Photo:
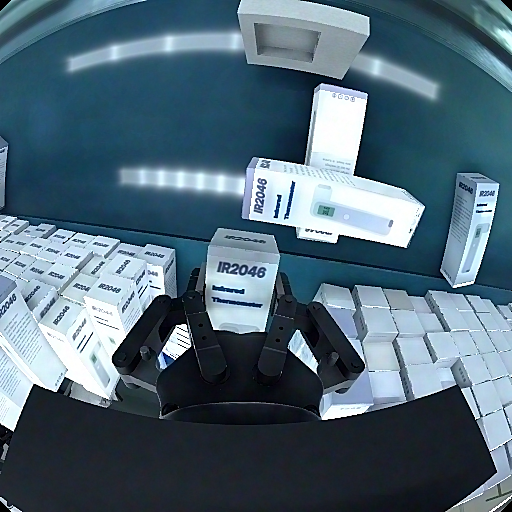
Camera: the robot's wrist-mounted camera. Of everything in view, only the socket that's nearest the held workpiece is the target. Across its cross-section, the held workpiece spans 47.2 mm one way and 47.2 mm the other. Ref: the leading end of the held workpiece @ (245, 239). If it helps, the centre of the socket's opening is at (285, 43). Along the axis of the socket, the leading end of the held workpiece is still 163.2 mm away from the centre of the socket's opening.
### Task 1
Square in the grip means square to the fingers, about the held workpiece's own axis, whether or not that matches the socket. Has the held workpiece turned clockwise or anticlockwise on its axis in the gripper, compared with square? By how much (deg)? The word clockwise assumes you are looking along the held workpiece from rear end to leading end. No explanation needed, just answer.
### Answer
anticlockwise, 3°

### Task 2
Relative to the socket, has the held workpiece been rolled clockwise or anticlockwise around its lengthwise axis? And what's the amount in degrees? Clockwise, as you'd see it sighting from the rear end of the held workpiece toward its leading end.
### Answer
clockwise, 5°

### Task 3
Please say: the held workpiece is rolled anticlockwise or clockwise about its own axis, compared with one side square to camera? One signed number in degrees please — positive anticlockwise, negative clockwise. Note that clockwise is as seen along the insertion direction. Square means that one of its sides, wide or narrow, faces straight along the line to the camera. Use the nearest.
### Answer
-1

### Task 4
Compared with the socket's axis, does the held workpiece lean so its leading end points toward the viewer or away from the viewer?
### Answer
toward

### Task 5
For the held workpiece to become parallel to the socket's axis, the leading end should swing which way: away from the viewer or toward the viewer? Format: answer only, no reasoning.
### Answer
away

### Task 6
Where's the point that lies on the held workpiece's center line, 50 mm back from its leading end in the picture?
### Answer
(237, 297)

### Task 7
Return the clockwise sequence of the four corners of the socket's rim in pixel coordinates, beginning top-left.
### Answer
(253, 22), (321, 32), (311, 63), (257, 55)

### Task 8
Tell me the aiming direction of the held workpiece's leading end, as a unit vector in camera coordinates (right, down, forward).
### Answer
[0.15, -0.93, -0.34]

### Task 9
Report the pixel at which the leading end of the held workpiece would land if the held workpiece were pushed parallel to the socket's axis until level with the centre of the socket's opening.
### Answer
(278, 42)
